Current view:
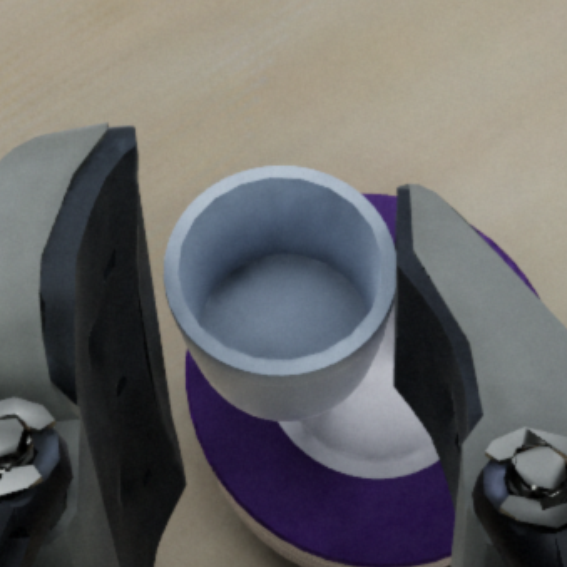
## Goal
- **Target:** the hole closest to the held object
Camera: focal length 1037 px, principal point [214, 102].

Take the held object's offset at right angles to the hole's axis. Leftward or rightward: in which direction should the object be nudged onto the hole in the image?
Rightward

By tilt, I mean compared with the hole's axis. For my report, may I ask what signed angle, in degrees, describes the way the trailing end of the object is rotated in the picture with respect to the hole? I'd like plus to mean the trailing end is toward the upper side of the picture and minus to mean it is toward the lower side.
+7°
